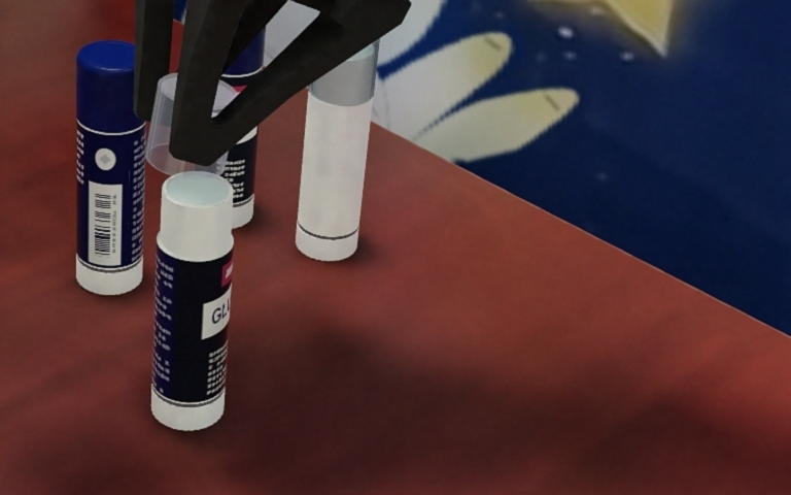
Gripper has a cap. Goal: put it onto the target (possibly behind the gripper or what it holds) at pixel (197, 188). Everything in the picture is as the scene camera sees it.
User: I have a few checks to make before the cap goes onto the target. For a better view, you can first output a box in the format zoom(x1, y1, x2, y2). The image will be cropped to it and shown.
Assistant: zoom(80, 100, 270, 290)
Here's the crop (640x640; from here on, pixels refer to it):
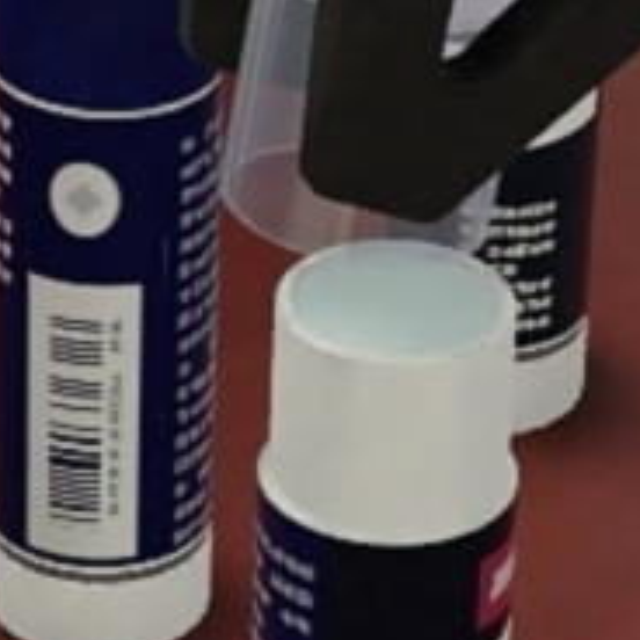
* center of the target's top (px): [396, 298]
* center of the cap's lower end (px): [353, 206]
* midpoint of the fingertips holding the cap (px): [302, 141]
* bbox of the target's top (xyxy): [276, 237, 516, 360]
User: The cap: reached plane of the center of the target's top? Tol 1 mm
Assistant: no
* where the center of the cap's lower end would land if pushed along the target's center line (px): [349, 304]
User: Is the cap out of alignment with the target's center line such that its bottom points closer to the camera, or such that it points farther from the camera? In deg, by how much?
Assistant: closer, 4°
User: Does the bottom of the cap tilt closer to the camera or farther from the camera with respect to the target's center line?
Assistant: closer
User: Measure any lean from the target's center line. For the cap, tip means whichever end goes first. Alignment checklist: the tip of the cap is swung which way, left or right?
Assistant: left
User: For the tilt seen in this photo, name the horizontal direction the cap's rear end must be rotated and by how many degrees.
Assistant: Left, 8°
